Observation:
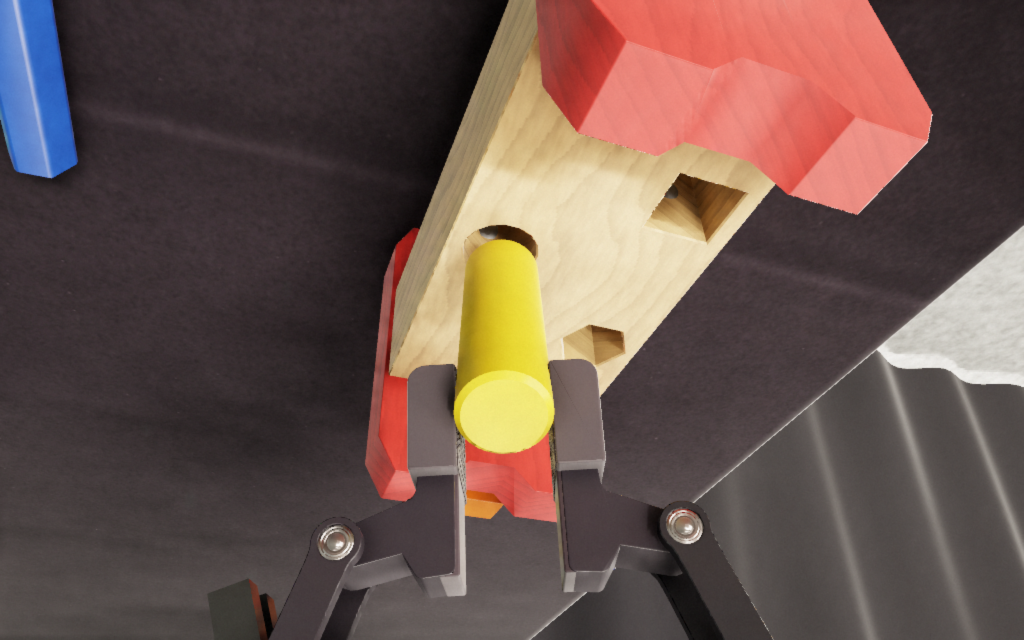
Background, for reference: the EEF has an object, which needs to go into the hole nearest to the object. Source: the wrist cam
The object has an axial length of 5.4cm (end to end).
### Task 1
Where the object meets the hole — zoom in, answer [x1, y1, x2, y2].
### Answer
[240, 110, 710, 580]
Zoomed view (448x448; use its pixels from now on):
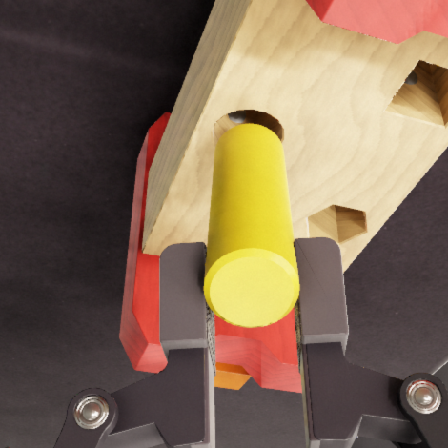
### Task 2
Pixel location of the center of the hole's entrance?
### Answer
(247, 135)
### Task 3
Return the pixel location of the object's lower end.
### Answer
(249, 154)
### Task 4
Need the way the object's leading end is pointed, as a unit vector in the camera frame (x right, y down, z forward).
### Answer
[-0.02, -0.47, 0.88]
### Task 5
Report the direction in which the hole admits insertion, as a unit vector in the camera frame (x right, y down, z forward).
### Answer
[-0.02, -0.78, 0.62]
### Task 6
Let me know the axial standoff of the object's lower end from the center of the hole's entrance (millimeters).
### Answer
6
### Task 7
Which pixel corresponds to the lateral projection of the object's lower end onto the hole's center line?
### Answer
(248, 154)
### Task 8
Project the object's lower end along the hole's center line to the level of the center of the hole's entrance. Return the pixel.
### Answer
(248, 135)
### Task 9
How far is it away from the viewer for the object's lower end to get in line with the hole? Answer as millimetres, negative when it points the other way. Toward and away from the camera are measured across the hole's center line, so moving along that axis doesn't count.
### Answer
0
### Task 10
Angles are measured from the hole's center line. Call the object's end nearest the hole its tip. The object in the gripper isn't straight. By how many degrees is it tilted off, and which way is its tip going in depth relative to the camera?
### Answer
23.6°, tip away from the camera
